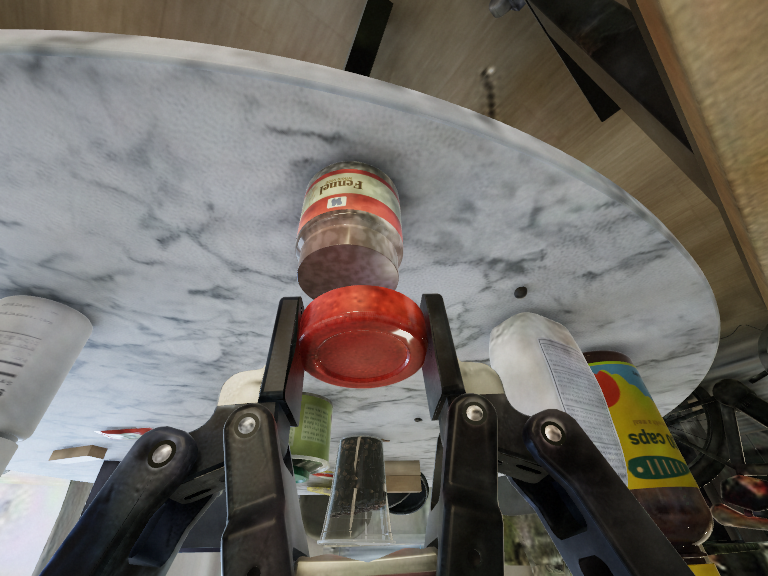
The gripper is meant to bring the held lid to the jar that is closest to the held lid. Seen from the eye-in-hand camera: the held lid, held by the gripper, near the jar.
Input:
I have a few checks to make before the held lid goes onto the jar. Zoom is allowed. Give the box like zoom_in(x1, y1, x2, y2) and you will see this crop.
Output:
zoom_in(210, 200, 440, 430)
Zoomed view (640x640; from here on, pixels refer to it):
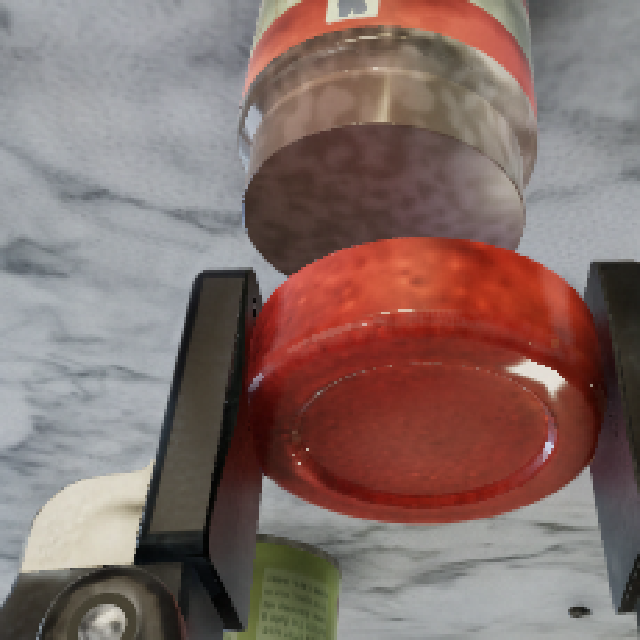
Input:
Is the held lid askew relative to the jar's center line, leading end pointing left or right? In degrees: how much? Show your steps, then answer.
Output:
Leading end at [426, 354]
10 mm back along its center line: [426, 421]
If it were straight, that would be at [426, 425]
The difference has a component of 0.1 px left
At about 8.28 px/mm, that's 0.1 / 8.28 = 0.0 mm
Its tail end leans asin(0.0 / 10) = 0° that way
Final answer: 0 degrees
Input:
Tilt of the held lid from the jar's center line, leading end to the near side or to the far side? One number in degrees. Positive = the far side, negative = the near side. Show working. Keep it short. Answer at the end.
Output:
If it were straight, the held lid would be seen about 58° from end-on
It's seen about 53° from end-on
Its tail end leans 58 - 53 = 5° to the near side, so its leading end points to the far side
Final answer: 5
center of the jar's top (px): [385, 224]
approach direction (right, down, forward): [-0.03, -0.79, 0.62]
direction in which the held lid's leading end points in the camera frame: [-0.04, -0.73, 0.69]
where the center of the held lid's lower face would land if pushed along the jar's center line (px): [427, 225]
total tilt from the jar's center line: 5 degrees
